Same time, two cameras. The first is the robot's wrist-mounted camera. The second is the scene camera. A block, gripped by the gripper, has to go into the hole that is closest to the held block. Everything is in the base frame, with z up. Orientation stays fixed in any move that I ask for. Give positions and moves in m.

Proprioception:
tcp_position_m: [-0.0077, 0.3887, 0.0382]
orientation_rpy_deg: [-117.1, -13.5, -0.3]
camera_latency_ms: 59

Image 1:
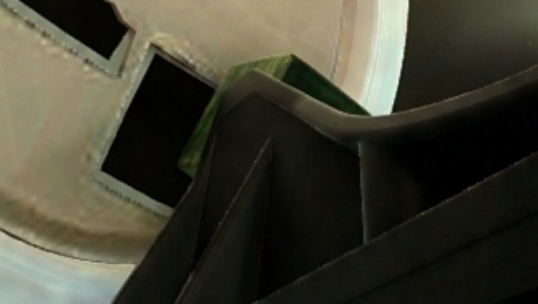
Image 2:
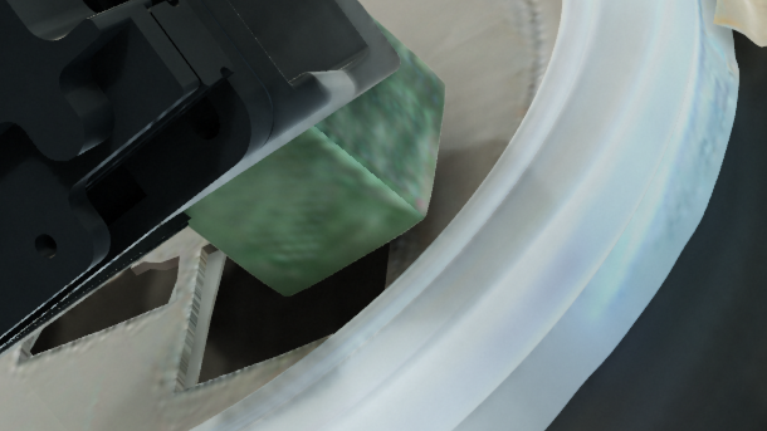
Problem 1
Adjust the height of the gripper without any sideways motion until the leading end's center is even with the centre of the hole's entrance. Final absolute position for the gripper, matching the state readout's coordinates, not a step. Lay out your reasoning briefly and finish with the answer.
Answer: Now at [-0.0077, 0.3887, 0.0382]
Move by [0.0000, 0.0000, -0.0041]
x: -0.0077 + 0.0000 = -0.0077
y: 0.3887 + 0.0000 = 0.3887
z: 0.0382 - 0.0041 = 0.0341
=> [-0.0077, 0.3887, 0.0341]
